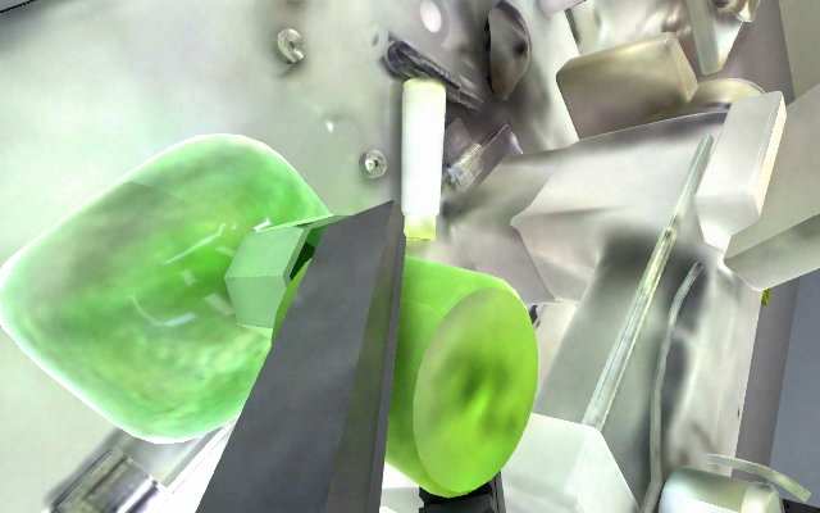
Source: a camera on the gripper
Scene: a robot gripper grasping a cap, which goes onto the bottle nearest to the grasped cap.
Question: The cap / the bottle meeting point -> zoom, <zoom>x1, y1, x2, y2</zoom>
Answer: <zoom>140, 83, 570, 513</zoom>
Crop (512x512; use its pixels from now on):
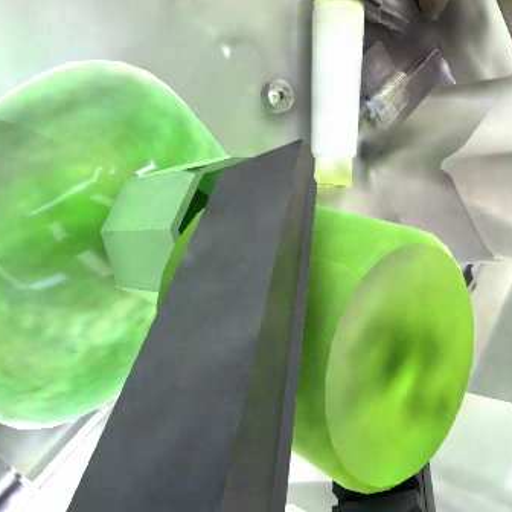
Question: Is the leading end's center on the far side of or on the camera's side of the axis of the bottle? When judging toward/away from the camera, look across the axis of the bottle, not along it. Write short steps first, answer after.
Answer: Leading end at (253, 294), bottle at (247, 235)
Gap along the axis ≈ 7.4 mm
Pushed straight on, it lands at (228, 291)
Its miss has a component of 15.5 px towards the camera
Scale that way ≈ 4.61 px/mm
Offset = 15.5 / 4.61 = 3.4 mm
Answer: camera's side
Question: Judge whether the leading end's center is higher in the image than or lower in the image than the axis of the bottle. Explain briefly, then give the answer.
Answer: Leading end at (253, 294), bottle at (247, 235)
Gap along the axis ≈ 7.4 mm
Pushed straight on, it lands at (228, 291)
Its miss has a component of 57.7 px down in the image
Scale that way ≈ 5.62 px/mm
Offset = 57.7 / 5.62 = 10.3 mm
Answer: lower
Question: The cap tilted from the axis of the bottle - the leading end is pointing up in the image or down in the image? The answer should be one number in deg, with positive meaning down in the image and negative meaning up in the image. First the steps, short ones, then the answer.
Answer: Leading end at (253, 294)
30 mm back along its center line: (394, 337)
If it were straight, that would be at (391, 312)
The difference has a component of 25.5 px down in the image
At about 7.86 px/mm, that's 25.5 / 7.86 = 3.2 mm
Its rear end leans asin(3.2 / 30) = 6° that way, so its leading end points up in the image
Answer: -6
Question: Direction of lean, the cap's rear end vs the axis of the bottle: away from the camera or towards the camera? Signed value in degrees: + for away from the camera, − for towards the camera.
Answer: 2
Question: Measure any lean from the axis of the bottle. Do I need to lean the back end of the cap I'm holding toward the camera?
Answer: Yes.
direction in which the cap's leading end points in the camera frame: [-0.70, -0.07, 0.71]
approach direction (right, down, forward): [-0.68, 0.04, 0.73]
